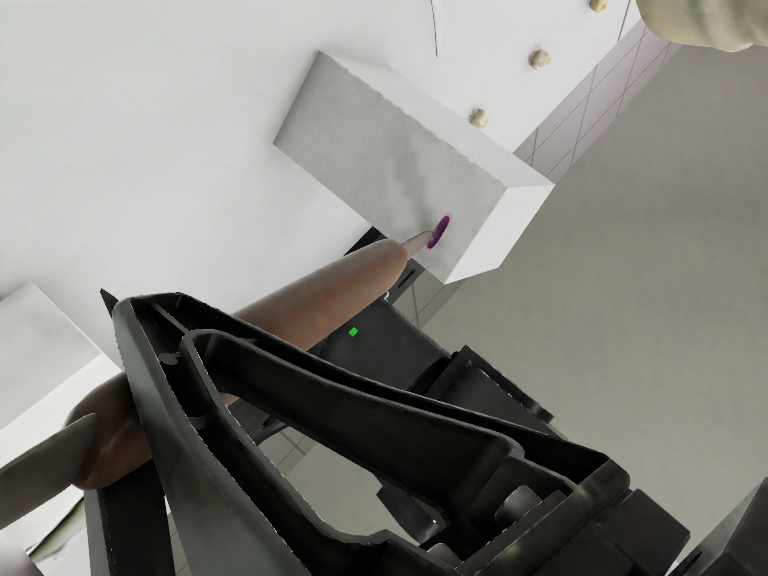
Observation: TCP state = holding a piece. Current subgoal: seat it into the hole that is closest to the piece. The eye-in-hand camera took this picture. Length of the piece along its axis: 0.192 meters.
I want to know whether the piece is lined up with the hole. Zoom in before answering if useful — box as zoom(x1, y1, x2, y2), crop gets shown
zoom(360, 140, 500, 280)
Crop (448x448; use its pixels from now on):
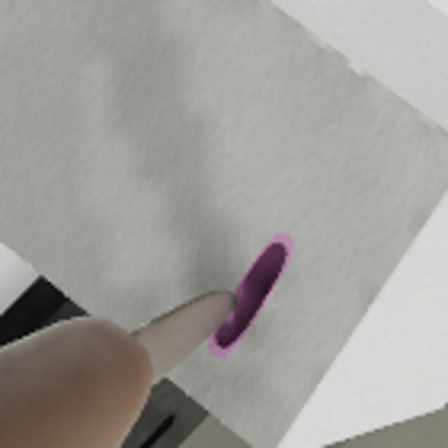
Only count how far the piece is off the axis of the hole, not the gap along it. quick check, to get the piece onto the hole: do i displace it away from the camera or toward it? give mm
toward the camera, 2.5 mm
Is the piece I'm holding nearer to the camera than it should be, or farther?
It's farther than it should be.
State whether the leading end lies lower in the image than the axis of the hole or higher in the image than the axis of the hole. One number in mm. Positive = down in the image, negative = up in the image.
0.9
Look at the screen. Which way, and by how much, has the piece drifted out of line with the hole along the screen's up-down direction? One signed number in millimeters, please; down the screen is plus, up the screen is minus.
+0.9 mm
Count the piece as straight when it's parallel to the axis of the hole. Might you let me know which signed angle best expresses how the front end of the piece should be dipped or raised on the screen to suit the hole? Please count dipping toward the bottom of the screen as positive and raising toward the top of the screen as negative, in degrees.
+7°
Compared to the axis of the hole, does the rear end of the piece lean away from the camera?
no
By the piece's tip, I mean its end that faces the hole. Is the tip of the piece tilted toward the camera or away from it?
away
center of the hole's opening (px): (250, 295)
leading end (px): (230, 307)
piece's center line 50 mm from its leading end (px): (66, 406)
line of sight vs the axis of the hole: 26 degrees
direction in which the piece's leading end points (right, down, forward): [0.35, -0.24, 0.90]
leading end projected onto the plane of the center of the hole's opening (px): (231, 307)
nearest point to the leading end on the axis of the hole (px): (250, 295)
